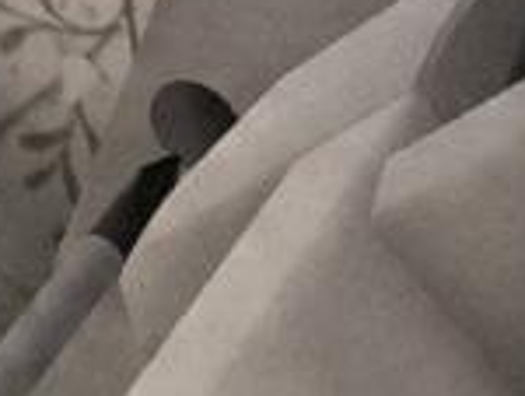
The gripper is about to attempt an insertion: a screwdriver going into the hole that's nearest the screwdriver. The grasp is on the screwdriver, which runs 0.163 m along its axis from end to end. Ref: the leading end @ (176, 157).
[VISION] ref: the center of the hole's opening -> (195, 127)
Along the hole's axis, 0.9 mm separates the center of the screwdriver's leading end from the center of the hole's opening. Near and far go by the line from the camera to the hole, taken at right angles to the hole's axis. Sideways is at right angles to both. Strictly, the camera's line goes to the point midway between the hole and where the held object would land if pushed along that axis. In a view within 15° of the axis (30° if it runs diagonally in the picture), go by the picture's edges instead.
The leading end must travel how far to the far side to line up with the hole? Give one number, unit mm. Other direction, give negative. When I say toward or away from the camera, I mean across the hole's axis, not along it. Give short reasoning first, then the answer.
Leading end at (176, 157), hole at (195, 127)
Gap along the axis ≈ 0.9 mm
Pushed straight in, it lands at (181, 153)
Its miss has a component of 28.2 px to the far side
Scale that way ≈ 7.08 px/mm
Offset = 28.2 / 7.08 = 4.0 mm
=> -4.0
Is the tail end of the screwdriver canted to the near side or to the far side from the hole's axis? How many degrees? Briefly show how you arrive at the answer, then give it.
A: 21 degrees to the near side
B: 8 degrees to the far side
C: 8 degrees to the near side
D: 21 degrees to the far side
If it were straight, the screwdriver would be seen about 46° from end-on
It's seen about 54° from end-on
Its tail end leans 54 - 46 = 8° to the far side, so its leading end points to the near side
=> B
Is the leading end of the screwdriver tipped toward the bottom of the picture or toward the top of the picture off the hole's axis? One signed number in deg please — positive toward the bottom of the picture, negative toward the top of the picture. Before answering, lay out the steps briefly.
Leading end at (176, 157)
20 mm back along its center line: (73, 291)
If it were straight, that would be at (67, 264)
The difference has a component of 24.1 px toward the bottom of the picture
At about 10.34 px/mm, that's 24.1 / 10.34 = 2.3 mm
Its tail end leans asin(2.3 / 20) = 7° that way, so its leading end points toward the top of the picture
=> -7
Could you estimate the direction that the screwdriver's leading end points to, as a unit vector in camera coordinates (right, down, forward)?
[0.56, -0.71, 0.42]
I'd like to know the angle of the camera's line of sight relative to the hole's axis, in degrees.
45
